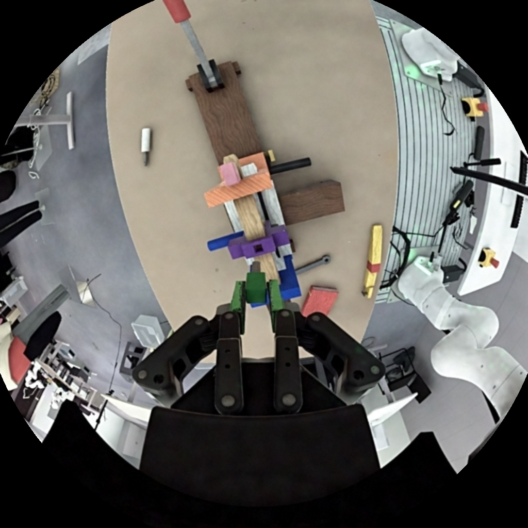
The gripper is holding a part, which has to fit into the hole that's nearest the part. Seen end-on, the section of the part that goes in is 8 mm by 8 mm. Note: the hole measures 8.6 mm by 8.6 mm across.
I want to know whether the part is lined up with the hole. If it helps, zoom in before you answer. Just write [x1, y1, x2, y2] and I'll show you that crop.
[210, 210, 310, 310]
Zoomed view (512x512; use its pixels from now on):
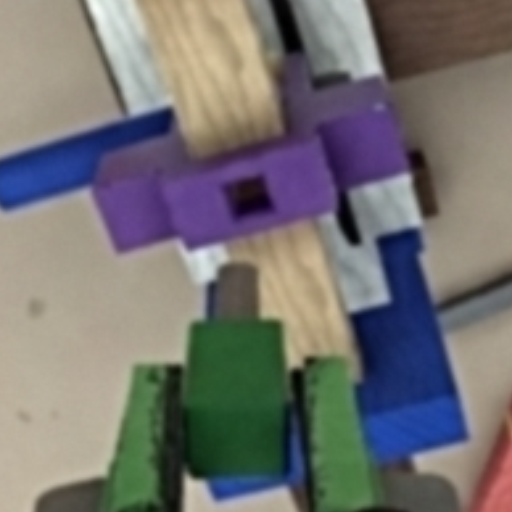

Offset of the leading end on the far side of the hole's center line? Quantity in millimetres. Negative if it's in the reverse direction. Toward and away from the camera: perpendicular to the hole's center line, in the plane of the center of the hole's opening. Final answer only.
0.0

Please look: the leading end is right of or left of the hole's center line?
left

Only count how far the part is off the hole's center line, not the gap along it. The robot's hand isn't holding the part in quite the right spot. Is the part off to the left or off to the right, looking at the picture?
It's off to the left.

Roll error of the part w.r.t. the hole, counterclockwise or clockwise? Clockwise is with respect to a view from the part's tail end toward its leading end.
clockwise

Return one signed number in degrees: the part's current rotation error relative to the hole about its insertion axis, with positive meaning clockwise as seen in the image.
16

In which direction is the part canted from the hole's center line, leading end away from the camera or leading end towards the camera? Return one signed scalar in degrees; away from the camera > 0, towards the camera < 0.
0

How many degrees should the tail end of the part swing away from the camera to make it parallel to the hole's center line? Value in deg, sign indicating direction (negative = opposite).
0

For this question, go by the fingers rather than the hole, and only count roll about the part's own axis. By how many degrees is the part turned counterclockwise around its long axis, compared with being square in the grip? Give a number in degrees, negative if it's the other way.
1
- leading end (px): [238, 272]
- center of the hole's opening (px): [249, 198]
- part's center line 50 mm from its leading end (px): [237, 437]
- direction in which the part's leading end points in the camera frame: [-0.03, -0.50, 0.87]
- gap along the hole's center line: 33.4 mm
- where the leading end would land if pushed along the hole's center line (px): [239, 197]
